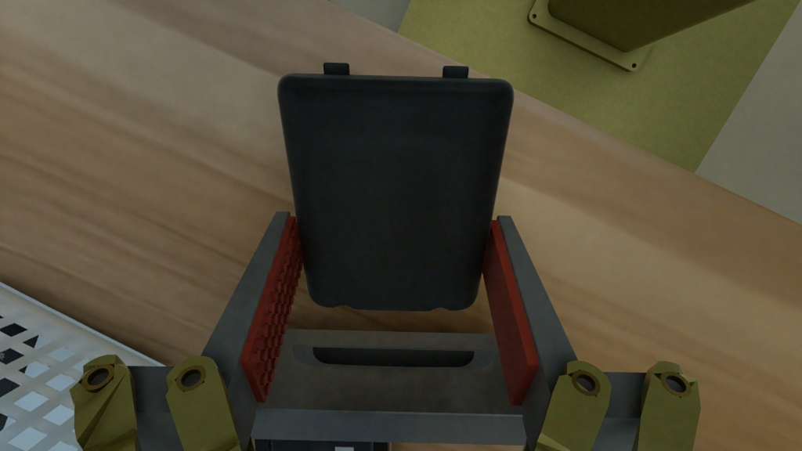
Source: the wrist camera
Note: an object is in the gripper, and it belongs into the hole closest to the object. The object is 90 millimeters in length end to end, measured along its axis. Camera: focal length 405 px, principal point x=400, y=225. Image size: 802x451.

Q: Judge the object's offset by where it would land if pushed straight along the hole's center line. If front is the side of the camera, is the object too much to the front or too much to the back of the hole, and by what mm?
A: Too much to the back, 8 mm.

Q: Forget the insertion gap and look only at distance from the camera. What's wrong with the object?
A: Too far from the camera.

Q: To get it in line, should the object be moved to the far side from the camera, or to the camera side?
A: To the camera side, 8 mm.

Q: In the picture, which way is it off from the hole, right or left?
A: left

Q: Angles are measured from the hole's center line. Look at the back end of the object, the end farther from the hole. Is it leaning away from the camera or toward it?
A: Away

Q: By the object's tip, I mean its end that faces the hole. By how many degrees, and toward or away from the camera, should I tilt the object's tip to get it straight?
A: 4 degrees, away from the camera.
